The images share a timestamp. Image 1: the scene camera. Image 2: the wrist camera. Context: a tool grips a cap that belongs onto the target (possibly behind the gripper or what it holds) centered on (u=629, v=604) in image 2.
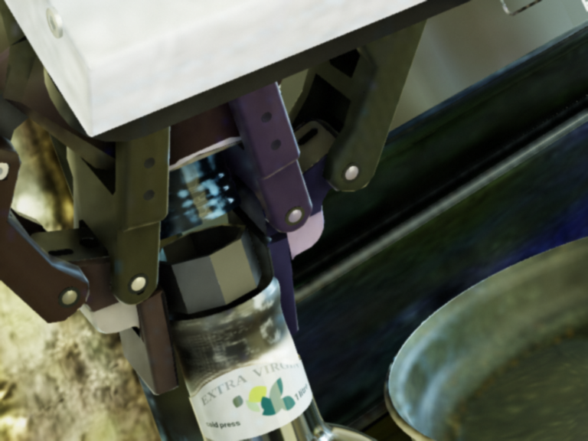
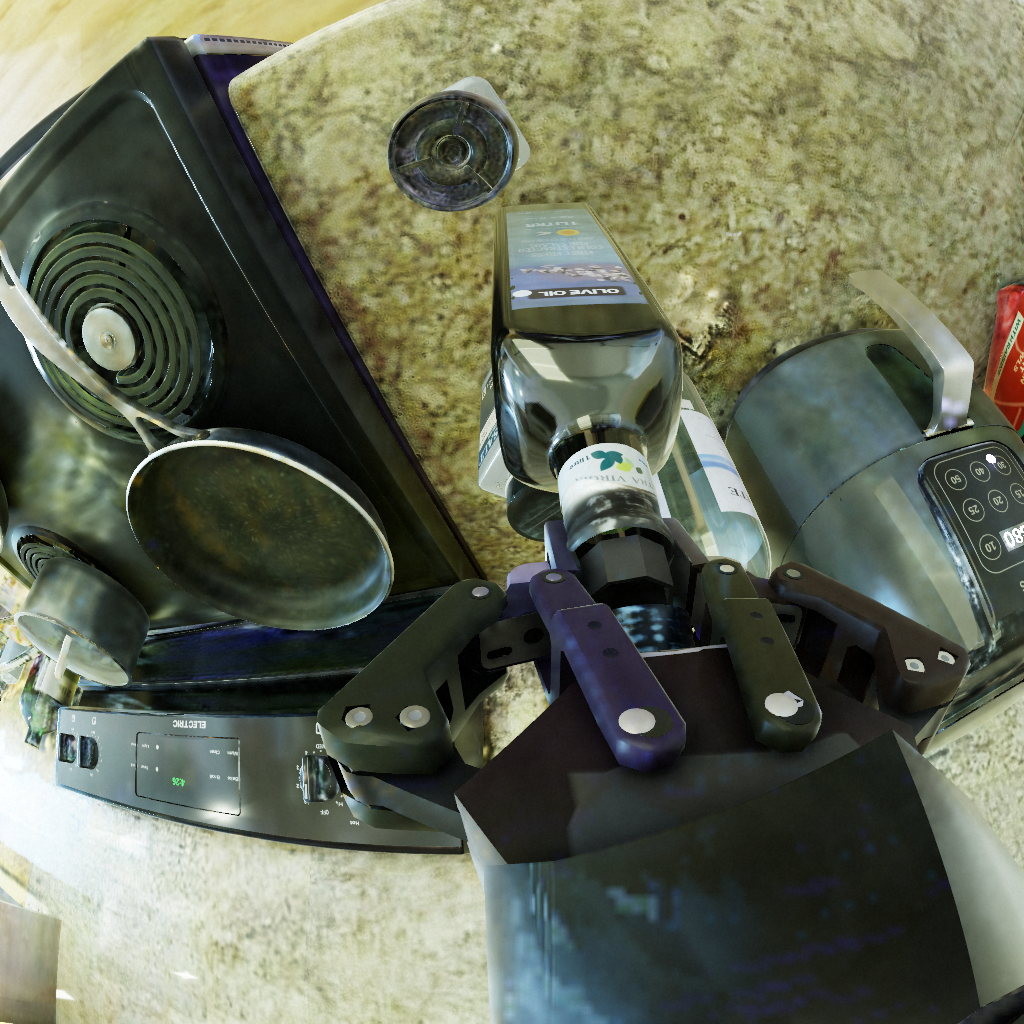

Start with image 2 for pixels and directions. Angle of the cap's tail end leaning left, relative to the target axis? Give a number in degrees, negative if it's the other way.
+3
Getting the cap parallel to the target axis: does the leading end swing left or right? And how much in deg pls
3 deg left
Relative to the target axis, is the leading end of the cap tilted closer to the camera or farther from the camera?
Closer
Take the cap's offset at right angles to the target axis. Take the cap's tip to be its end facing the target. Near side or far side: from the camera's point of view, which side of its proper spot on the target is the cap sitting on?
Far side
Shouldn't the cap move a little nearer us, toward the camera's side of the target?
Yes
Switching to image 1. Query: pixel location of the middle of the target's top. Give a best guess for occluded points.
(198, 243)
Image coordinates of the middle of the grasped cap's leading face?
(185, 224)
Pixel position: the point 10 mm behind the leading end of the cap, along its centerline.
(171, 189)
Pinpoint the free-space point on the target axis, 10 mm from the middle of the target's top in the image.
(186, 208)
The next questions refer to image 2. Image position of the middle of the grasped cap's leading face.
(633, 626)
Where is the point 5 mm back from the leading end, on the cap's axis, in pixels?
(635, 643)
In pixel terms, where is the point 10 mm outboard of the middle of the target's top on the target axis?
(635, 635)
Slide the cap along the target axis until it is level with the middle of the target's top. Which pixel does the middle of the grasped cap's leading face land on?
(630, 610)
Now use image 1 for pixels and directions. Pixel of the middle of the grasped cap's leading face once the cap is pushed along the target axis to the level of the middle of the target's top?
(191, 242)
